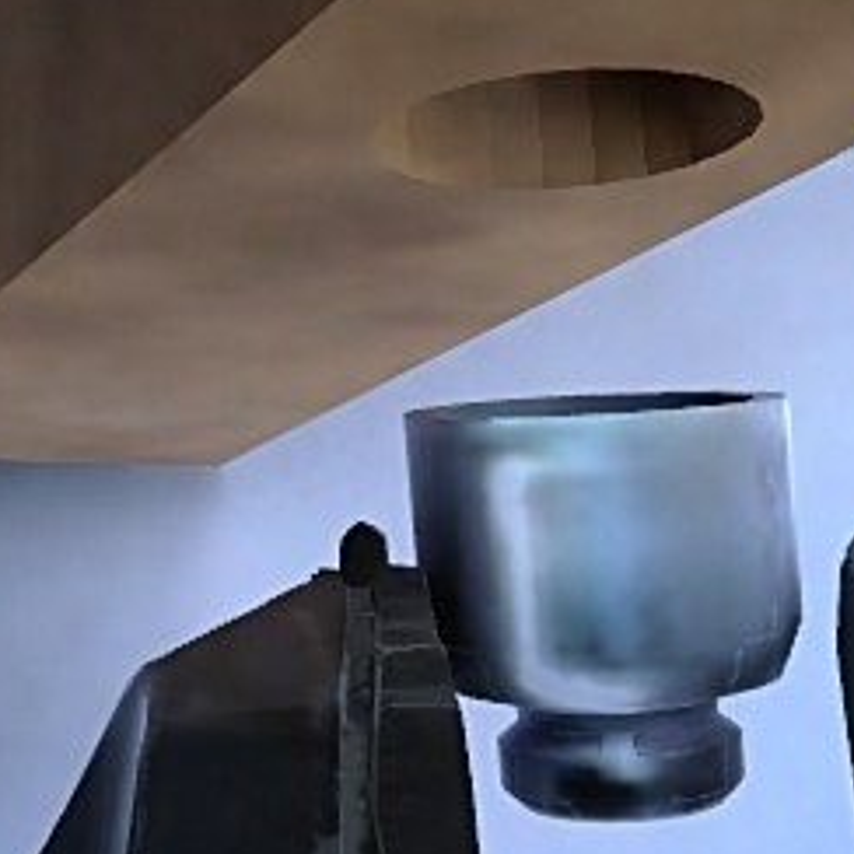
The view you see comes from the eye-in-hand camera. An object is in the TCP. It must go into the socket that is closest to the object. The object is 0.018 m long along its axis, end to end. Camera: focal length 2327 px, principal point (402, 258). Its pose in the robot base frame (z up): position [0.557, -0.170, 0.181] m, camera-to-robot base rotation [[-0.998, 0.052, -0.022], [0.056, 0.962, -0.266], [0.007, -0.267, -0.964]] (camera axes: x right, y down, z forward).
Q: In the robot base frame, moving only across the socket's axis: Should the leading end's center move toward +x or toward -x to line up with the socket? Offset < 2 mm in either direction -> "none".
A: none
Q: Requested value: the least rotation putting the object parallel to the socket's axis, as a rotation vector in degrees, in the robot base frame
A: [15, 0, -1]
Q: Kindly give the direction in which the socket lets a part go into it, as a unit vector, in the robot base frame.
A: [0.00, -1.00, 0.00]
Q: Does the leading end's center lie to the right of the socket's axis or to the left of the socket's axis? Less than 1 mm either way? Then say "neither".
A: neither
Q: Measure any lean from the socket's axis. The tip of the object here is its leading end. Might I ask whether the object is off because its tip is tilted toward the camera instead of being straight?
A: Yes
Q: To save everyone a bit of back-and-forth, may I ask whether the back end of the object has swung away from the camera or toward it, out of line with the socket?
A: Away
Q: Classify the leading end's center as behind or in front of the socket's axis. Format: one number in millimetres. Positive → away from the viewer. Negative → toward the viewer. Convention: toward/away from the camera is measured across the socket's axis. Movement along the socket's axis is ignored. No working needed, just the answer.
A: 2.3
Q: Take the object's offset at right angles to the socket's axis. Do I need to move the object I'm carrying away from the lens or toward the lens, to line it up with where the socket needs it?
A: I need to move it toward the lens.
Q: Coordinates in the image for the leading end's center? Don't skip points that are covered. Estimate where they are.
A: (593, 400)
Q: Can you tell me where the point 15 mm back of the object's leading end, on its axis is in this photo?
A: (617, 729)
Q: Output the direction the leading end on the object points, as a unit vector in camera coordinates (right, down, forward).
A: [-0.07, -1.00, 0.01]
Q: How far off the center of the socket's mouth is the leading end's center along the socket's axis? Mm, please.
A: 12.1 mm
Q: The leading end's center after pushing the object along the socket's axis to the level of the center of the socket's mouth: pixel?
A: (573, 148)
